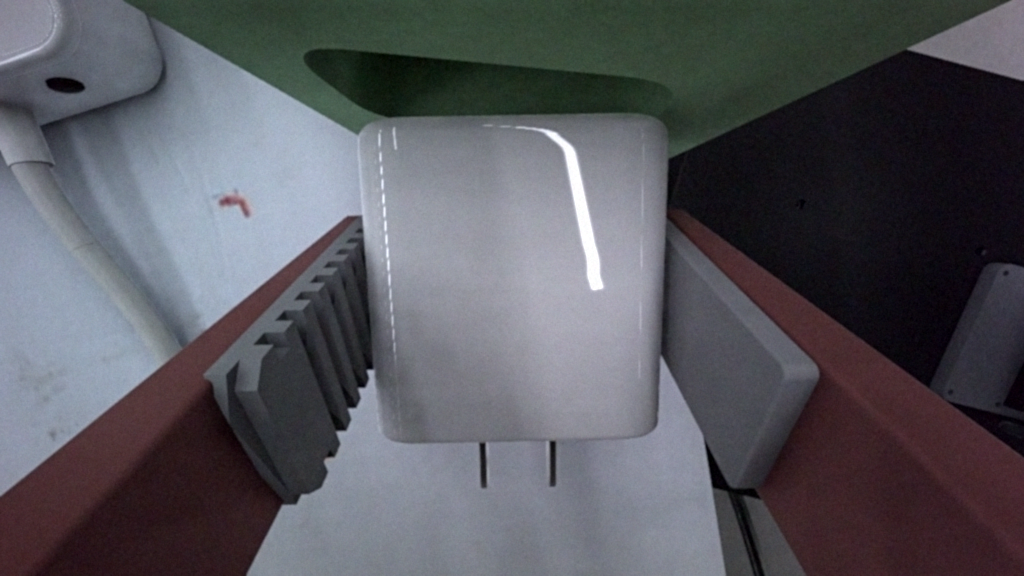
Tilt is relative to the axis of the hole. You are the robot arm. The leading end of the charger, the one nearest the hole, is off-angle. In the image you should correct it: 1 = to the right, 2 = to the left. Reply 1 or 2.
1
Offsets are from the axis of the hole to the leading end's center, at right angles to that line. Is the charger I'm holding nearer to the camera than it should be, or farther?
It's farther than it should be.
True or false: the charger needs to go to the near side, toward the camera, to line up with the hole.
True
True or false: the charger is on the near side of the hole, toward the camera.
False
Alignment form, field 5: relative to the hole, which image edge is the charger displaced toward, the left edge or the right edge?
Right edge
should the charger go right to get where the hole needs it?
no
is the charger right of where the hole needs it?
yes
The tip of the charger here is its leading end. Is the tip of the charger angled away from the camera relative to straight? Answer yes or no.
yes
